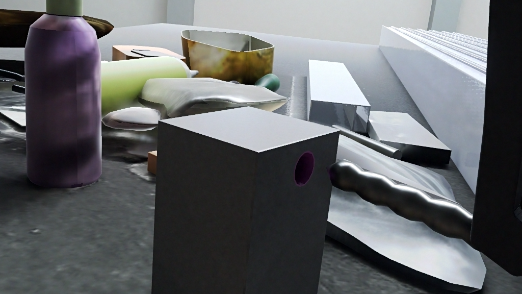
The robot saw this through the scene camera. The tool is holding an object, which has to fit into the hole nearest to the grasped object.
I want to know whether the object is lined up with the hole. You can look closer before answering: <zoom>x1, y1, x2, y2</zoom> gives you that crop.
<zoom>260, 110, 420, 270</zoom>
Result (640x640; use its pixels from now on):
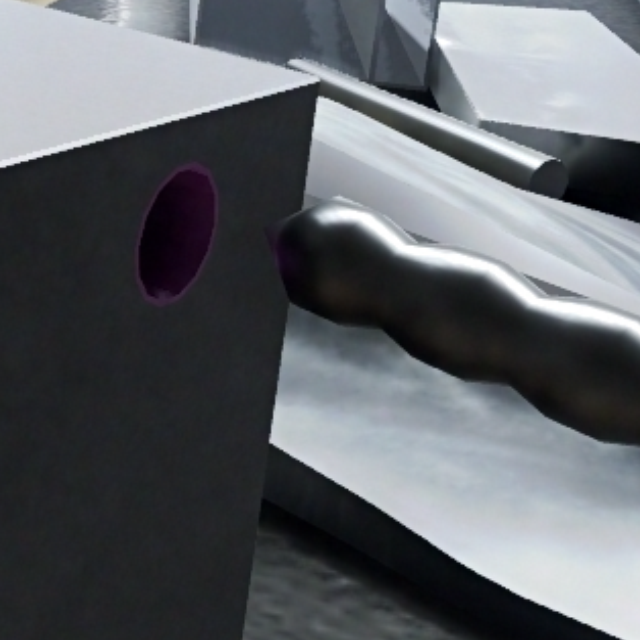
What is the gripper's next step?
Tilt the object's rear end 5° up in the image and 3° farther from the camera, pivoting on its leading end. Move the object 3 mm down in the image and 1 mm closer to the camera. Then push it straight in.
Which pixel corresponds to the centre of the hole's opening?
[177, 234]
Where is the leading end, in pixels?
[263, 228]
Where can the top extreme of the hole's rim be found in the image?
[198, 168]
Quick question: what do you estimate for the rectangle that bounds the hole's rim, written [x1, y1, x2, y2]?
[138, 168, 214, 300]
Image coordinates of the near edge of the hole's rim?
[144, 224]
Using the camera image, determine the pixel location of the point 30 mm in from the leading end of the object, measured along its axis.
[576, 360]
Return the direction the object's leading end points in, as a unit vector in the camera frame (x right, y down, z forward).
[-0.72, -0.31, 0.62]
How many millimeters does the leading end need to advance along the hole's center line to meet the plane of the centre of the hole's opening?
7 mm
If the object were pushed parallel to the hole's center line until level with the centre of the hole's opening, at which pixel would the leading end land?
[193, 206]
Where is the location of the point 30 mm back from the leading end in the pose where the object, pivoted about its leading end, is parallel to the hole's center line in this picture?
[595, 331]
